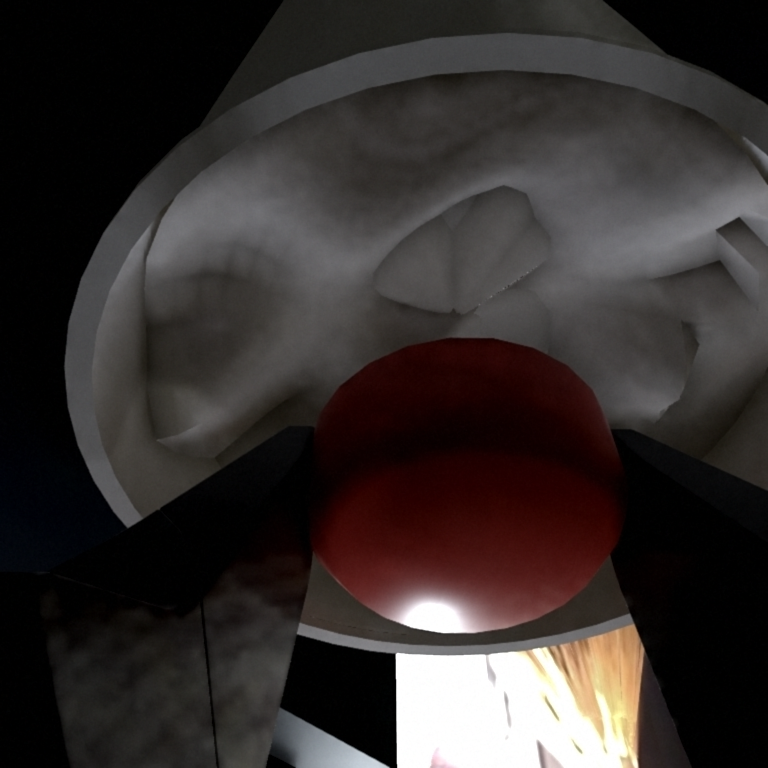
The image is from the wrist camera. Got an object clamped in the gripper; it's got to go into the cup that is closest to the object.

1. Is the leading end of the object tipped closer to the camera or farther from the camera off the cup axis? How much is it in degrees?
2 degrees farther

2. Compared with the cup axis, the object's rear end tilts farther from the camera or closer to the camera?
Closer

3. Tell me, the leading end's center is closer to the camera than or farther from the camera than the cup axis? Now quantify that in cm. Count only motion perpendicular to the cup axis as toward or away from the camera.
0.0 cm

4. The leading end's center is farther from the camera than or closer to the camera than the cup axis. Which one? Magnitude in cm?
0.0 cm

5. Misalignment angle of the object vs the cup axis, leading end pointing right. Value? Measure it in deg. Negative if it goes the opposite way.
0

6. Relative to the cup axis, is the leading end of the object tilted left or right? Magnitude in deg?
0 degrees
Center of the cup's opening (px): (467, 445)
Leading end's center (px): (458, 458)
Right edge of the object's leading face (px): (608, 442)
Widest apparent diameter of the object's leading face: 299 px
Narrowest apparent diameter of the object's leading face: 216 px
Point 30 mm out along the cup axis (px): (489, 630)
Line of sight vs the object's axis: 44 degrees
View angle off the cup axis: 45 degrees
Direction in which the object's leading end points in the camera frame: [0.00, -0.62, 0.78]
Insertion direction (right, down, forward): [0.00, -0.64, 0.77]
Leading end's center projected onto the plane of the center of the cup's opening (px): (457, 447)
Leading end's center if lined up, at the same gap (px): (469, 456)
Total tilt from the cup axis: 2 degrees
